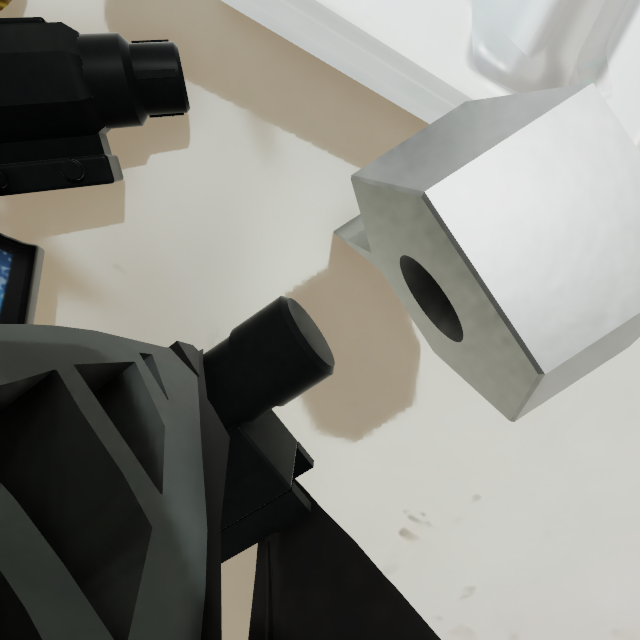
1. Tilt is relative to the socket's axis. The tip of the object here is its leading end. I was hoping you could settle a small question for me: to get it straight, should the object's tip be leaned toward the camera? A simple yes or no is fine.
No
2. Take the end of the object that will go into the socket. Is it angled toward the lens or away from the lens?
Toward the lens
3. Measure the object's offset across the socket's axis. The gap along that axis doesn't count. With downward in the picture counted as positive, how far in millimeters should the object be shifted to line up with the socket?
+7 mm
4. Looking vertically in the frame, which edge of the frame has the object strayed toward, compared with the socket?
The top edge
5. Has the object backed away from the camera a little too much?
No
